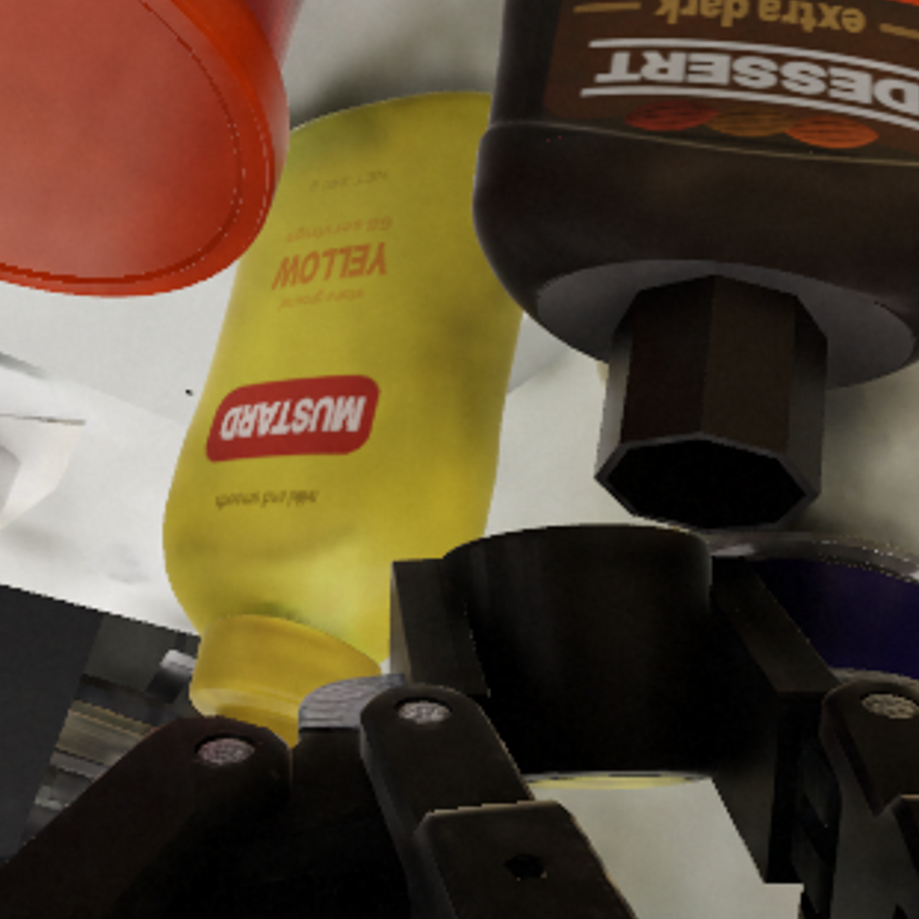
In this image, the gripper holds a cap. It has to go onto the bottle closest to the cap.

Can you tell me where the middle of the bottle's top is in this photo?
(704, 486)
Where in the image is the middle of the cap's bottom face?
(572, 556)
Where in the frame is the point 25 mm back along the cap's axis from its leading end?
(589, 770)
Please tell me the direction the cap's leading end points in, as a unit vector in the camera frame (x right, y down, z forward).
[-0.01, -0.94, 0.35]
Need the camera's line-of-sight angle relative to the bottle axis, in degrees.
62.4 deg
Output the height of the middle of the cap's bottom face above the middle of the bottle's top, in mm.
11.0 mm
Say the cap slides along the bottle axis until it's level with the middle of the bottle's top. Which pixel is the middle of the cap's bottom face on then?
(584, 475)
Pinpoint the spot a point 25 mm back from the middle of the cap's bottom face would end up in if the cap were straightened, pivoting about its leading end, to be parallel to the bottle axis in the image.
(543, 758)
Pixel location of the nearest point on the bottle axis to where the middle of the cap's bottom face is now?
(696, 569)
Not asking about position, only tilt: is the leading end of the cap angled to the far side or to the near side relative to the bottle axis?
Near side
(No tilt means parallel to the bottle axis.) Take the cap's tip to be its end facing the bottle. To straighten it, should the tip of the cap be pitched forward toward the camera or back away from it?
The tip should be pitched back away from the camera.
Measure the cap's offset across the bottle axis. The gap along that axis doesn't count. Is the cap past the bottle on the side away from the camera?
Yes
